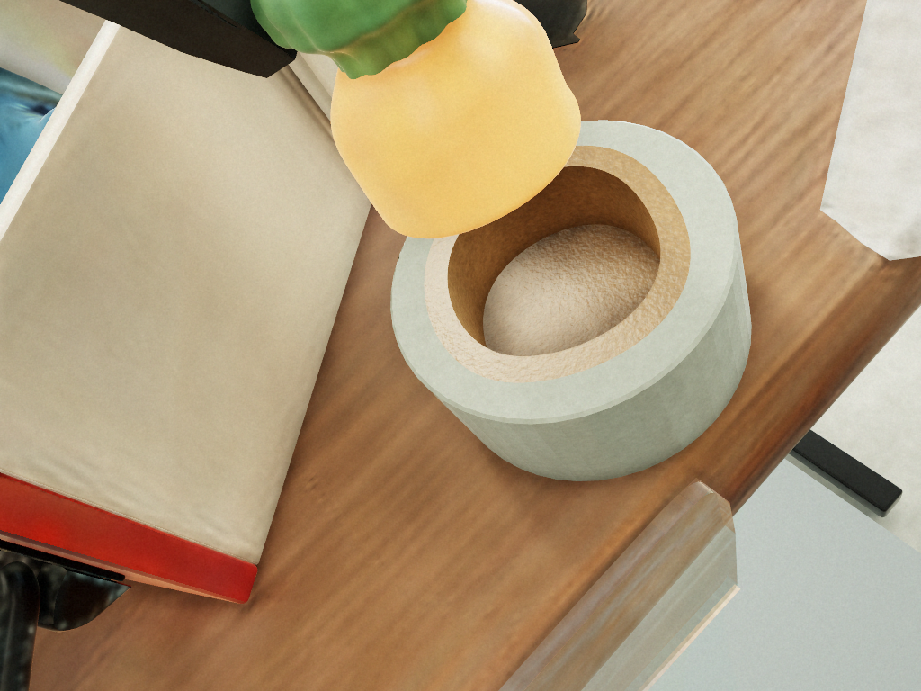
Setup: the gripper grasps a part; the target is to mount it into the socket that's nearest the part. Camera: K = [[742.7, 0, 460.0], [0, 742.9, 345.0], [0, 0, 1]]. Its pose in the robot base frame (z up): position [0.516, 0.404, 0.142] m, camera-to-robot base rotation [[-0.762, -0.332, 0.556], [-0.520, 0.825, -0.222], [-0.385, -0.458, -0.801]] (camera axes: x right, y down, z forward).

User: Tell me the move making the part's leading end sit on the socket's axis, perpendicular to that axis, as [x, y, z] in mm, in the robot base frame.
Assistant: [-7.5, 2.4, 0.0]
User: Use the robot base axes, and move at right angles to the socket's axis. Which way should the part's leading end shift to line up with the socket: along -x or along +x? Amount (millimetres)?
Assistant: 7.5 mm -x
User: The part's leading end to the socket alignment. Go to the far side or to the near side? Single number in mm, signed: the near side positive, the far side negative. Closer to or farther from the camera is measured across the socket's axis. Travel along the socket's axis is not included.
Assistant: 7.5
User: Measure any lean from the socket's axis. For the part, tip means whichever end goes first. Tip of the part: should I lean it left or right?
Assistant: Left.
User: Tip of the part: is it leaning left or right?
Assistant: Right.
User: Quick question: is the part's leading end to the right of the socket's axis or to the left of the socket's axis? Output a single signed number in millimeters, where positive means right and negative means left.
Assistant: -2.5
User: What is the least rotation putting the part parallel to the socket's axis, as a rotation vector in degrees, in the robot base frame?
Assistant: [-4, -8, 0]
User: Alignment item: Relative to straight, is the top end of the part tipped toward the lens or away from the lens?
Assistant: The top end is tipped 9° away from the lens.
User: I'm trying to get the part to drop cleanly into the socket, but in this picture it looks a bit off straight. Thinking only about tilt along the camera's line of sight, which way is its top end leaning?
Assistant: Away from the camera
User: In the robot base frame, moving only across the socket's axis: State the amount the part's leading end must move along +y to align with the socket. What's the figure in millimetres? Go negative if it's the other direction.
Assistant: 2.4
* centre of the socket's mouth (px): [548, 256]
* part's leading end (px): [477, 154]
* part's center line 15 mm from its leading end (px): [434, 82]
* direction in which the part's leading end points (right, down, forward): [0.45, 0.56, 0.69]
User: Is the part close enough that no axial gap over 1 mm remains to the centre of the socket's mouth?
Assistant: no
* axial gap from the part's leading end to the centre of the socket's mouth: 23.9 mm
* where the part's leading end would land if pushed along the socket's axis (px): [522, 236]
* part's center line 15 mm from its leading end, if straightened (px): [441, 88]
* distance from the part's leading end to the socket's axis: 7.9 mm
